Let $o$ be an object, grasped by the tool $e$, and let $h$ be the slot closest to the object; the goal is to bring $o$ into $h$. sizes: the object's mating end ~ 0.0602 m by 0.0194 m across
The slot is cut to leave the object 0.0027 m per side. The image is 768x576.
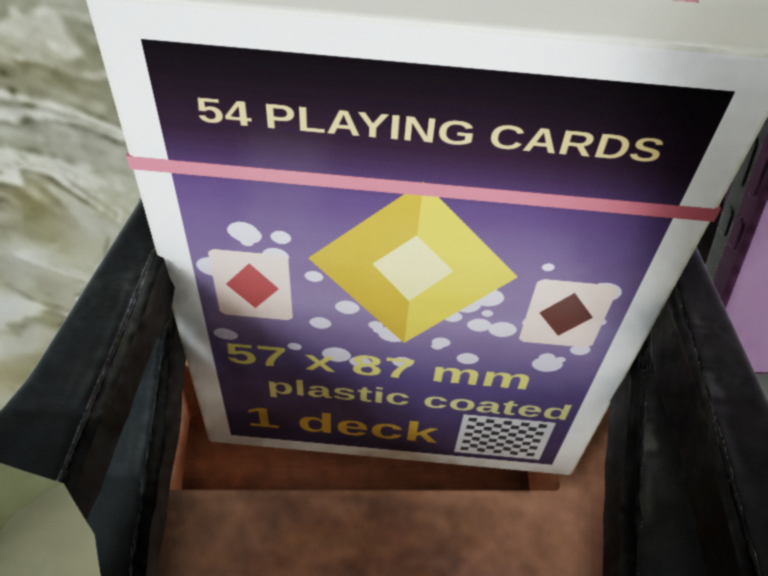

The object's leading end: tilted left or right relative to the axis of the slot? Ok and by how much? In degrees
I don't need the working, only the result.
0.3° right

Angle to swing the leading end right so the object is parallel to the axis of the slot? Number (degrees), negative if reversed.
-0.3

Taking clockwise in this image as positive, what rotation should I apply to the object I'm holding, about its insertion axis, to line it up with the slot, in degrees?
-5.6°

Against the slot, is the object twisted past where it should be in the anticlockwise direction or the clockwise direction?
clockwise

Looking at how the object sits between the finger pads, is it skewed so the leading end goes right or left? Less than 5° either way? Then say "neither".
neither

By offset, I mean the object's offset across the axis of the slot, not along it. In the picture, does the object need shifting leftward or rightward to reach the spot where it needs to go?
It needs shifting leftward.

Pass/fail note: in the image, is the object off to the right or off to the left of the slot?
Off to the right

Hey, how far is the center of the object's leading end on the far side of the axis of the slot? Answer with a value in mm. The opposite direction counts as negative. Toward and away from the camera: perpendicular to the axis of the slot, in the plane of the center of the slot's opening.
+3

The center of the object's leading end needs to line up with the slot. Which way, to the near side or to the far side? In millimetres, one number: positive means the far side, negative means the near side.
-3

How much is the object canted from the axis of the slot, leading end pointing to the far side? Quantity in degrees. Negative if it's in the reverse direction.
+1.5

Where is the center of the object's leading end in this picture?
x=394, y=406

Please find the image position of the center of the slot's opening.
x=360, y=421

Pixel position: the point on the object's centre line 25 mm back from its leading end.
x=402, y=331

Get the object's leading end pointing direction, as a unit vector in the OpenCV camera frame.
[-0.04, 0.55, 0.83]

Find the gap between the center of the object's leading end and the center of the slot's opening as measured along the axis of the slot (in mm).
1

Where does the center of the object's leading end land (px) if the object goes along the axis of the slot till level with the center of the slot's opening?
x=393, y=409

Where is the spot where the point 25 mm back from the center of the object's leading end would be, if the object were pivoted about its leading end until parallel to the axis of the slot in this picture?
x=403, y=327

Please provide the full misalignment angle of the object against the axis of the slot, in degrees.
1.5
